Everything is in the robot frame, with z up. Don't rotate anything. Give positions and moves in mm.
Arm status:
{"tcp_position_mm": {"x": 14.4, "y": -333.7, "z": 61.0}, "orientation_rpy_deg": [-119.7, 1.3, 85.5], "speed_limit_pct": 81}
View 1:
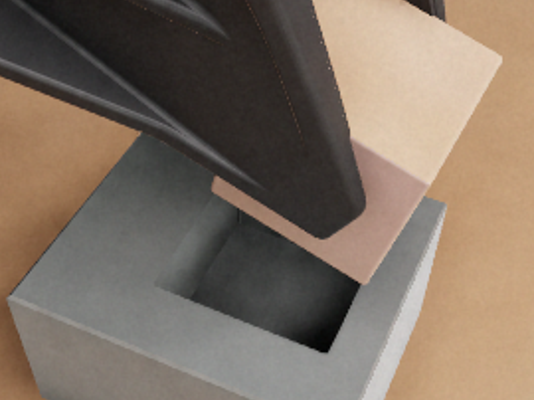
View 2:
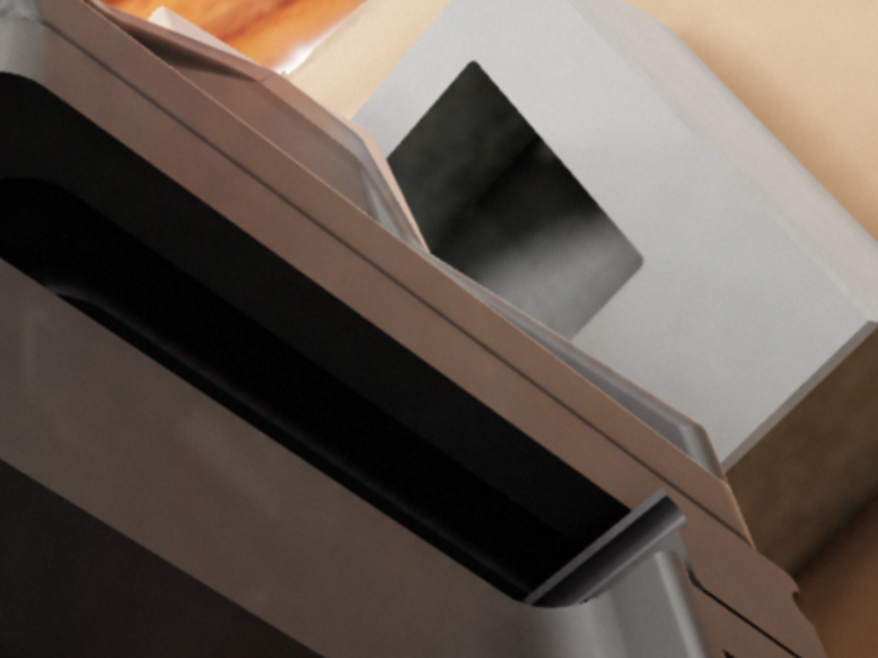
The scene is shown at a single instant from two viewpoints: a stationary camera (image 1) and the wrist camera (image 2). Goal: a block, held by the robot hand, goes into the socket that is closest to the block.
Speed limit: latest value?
81%

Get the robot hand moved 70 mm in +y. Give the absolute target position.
{"x": 14.4, "y": -263.7, "z": 61.0}
